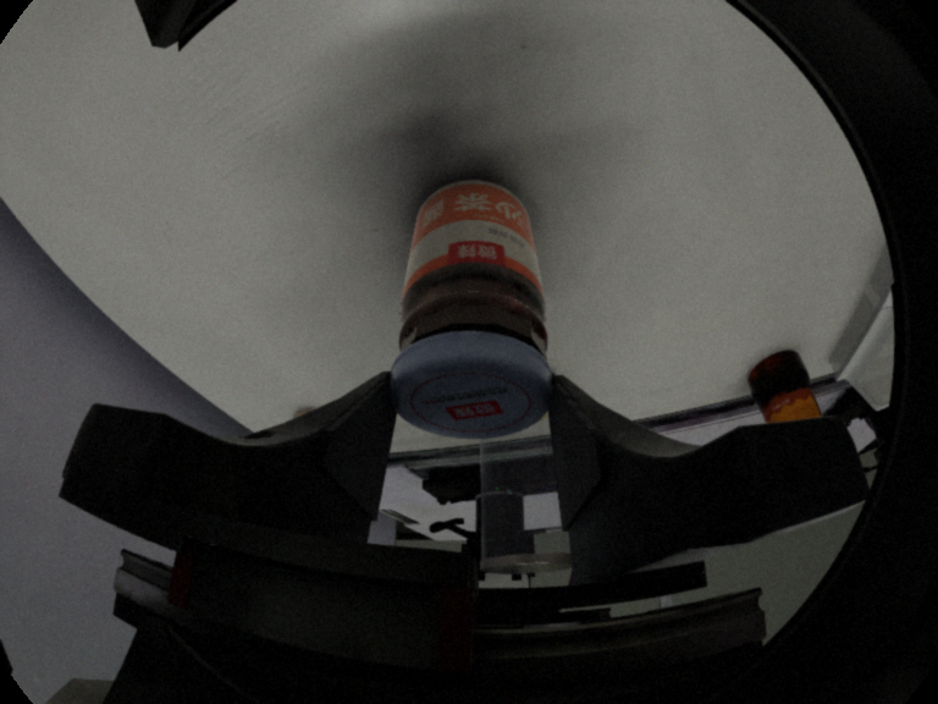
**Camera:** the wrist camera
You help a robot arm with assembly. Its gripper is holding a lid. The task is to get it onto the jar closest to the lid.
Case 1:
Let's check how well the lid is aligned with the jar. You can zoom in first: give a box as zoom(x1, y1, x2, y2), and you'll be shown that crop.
zoom(360, 250, 630, 520)
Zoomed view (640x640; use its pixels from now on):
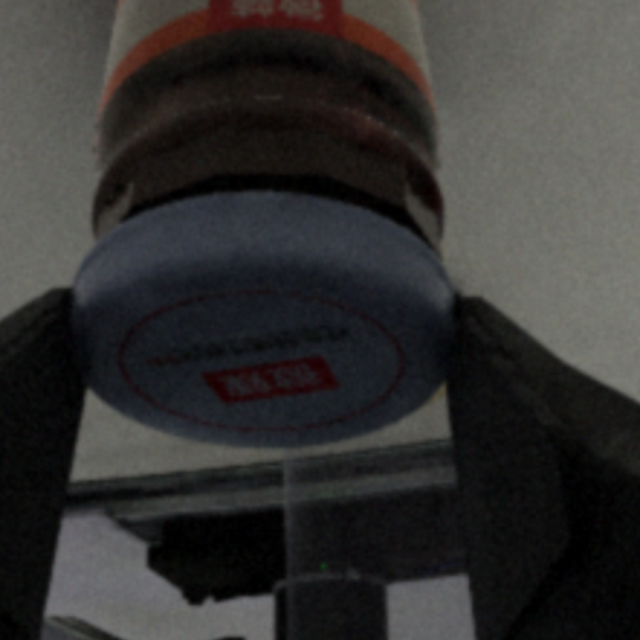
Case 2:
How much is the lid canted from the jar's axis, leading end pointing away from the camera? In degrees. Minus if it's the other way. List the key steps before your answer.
Leading end at (262, 312)
10 mm back along its center line: (261, 365)
If it were straight, that would be at (262, 365)
The difference has a component of 0.3 px further from the camera
At about 3.11 px/mm, that's 0.3 / 3.11 = 0.1 mm
Its back end leans asin(0.1 / 10) = 1° that way, so its leading end points nearer to the camera
Answer: -1
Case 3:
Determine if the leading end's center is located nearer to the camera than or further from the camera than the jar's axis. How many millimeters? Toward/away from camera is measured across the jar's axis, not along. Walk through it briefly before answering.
Leading end at (262, 312), jar at (267, 287)
Gap along the axis ≈ 1.0 mm
Pushed straight on, it lands at (262, 307)
Its miss has a component of 20.1 px further from the camera
Scale that way ≈ 3.43 px/mm
Offset = 20.1 / 3.43 = 5.9 mm
Answer: further, 5.9 mm
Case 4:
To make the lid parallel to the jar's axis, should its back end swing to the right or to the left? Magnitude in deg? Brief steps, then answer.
Leading end at (262, 312)
10 mm back along its center line: (261, 365)
If it were straight, that would be at (262, 365)
The difference has a component of 0.9 px to the left
At about 6.31 px/mm, that's 0.9 / 6.31 = 0.1 mm
Its back end leans asin(0.1 / 10) = 1° that way, so its leading end points to the right
Answer: right, 1°
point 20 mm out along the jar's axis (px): (267, 398)
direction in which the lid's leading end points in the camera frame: [0.02, -0.80, 0.60]
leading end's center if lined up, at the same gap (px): (267, 292)
